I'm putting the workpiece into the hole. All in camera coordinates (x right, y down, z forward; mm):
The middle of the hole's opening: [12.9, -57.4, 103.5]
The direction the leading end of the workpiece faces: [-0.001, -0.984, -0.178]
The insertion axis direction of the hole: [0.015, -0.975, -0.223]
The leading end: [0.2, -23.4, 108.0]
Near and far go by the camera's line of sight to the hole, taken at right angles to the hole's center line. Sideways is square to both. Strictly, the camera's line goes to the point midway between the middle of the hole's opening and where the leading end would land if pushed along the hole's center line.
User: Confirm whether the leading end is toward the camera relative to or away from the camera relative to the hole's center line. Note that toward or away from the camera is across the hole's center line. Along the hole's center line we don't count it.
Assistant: toward
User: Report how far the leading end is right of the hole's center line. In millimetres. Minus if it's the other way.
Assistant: -12.0
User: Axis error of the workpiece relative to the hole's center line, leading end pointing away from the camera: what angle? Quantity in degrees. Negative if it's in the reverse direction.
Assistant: 3
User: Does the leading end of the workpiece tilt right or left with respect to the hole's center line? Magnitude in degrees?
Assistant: 1° left
